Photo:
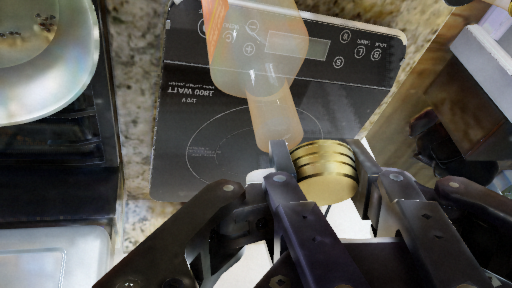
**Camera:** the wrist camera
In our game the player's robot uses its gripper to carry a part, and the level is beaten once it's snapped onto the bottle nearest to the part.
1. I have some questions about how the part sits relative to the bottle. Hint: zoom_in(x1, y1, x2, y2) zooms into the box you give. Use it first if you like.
zoom_in(210, 40, 390, 220)
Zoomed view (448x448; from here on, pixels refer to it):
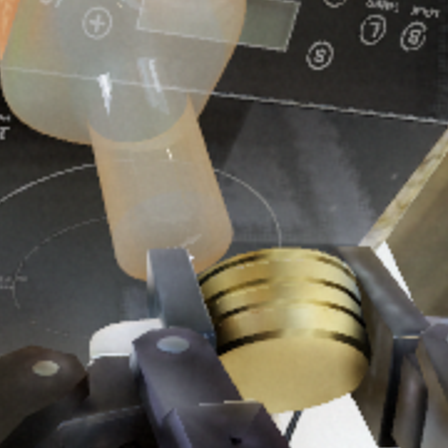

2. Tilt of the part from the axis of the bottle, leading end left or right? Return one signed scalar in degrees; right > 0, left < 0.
8

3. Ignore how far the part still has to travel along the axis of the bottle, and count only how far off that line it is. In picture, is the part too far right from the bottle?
Yes

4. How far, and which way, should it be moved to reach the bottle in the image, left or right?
14.8 mm left

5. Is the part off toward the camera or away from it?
toward

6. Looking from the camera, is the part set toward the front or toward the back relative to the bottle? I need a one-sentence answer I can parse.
It is set toward the front.
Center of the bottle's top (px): [174, 245]
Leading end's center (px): [269, 296]
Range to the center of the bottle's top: 17.9 cm
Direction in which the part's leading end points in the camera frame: [-0.03, -0.82, 0.57]
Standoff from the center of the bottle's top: 23.4 mm
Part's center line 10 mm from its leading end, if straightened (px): [285, 341]
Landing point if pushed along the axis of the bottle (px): [237, 201]
